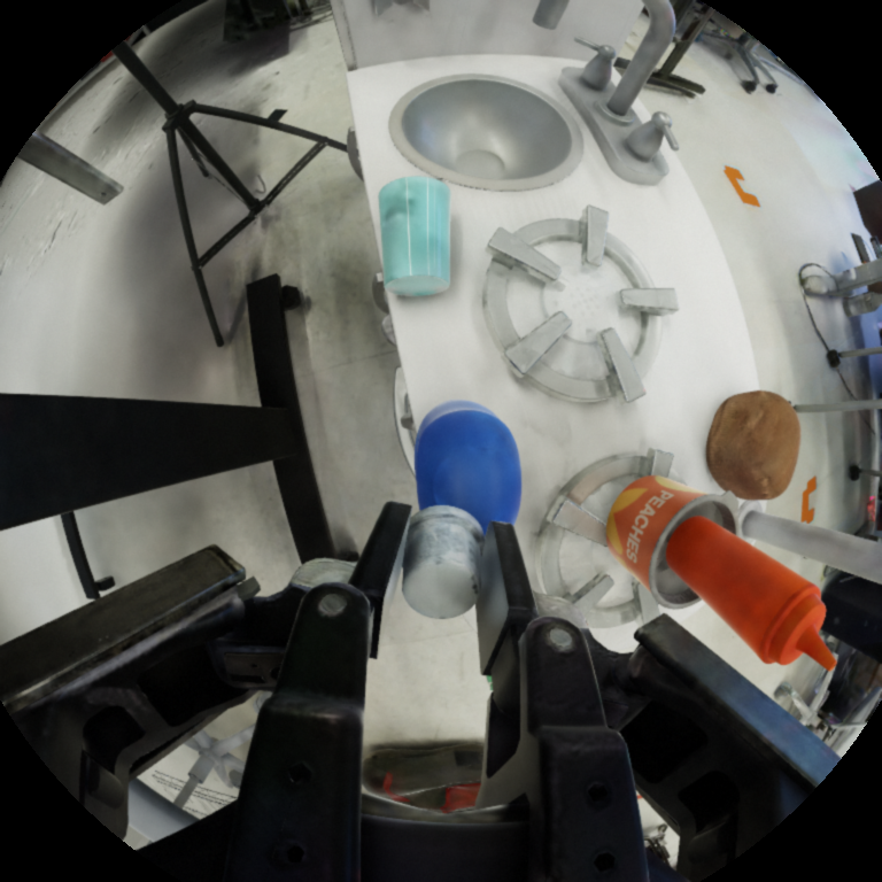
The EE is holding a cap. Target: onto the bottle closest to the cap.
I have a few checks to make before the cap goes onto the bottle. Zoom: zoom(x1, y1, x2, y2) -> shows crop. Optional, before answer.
zoom(370, 430, 550, 610)
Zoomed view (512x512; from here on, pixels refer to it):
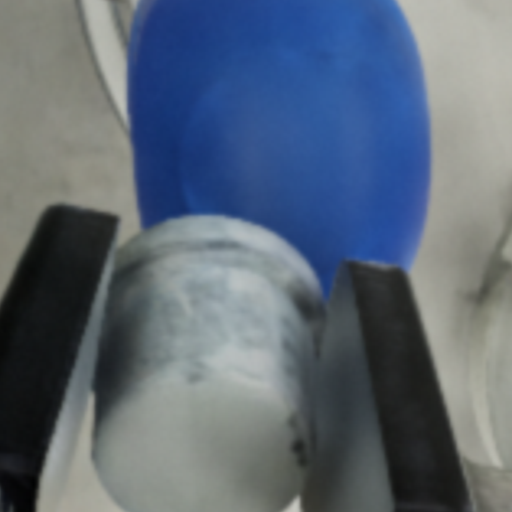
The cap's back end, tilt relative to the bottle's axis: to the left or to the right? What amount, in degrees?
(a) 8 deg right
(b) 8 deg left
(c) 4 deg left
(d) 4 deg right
c
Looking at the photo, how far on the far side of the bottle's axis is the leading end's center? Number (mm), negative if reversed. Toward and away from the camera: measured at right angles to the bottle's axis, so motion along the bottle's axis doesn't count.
7.4
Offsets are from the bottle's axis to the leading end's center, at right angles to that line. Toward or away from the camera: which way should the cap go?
Toward the camera
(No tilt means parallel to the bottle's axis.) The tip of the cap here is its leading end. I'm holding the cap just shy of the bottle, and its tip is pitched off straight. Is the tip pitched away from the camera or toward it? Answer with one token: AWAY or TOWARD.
TOWARD
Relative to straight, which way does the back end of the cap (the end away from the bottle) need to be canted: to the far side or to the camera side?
Camera side
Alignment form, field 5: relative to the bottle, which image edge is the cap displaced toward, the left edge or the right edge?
Left edge
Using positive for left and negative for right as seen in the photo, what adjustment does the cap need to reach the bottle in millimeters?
-12.4 mm
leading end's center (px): [206, 321]
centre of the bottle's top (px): [298, 210]
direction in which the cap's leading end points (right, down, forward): [0.02, -0.23, 0.97]
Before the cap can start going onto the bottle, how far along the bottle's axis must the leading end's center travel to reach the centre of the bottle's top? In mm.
Hard to tell when looking along the axis: roughly 4 to 17 mm. A look from the side would settle it.
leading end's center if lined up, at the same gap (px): [307, 231]
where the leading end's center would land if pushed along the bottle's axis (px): [205, 293]
